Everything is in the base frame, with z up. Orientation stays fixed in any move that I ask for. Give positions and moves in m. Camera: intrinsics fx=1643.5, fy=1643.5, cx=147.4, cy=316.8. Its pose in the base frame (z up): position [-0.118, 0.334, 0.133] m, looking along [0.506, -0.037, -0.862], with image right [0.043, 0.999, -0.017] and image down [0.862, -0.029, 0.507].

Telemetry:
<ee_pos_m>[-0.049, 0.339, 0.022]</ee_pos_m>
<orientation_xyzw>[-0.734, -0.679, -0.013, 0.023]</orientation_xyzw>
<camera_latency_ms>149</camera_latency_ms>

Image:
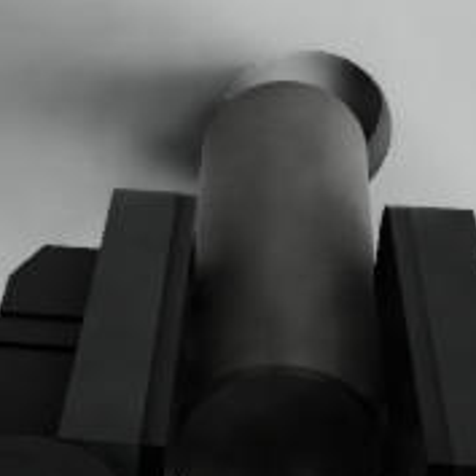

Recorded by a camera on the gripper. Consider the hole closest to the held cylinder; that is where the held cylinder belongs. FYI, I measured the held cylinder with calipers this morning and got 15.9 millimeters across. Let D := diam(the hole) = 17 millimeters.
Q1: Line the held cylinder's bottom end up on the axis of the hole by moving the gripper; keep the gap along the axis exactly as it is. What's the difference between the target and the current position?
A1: [-0.001, 0.002, 0.000]
